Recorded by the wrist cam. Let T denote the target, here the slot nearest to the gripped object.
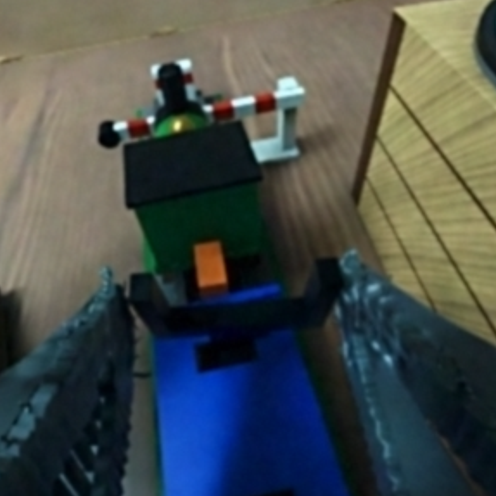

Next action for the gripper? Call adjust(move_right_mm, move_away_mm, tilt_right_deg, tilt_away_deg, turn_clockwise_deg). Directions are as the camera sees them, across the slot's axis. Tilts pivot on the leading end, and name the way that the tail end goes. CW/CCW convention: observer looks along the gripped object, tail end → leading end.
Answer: adjust(-6.4, 1.1, -1, 7, -8)
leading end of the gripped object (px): [238, 330]
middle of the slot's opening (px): [225, 351]
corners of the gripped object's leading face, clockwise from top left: [210, 321], [265, 317], [268, 338], [211, 342]
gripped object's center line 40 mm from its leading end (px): [234, 283]
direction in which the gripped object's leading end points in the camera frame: [0.08, 0.55, 0.83]
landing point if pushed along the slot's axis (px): [242, 351]
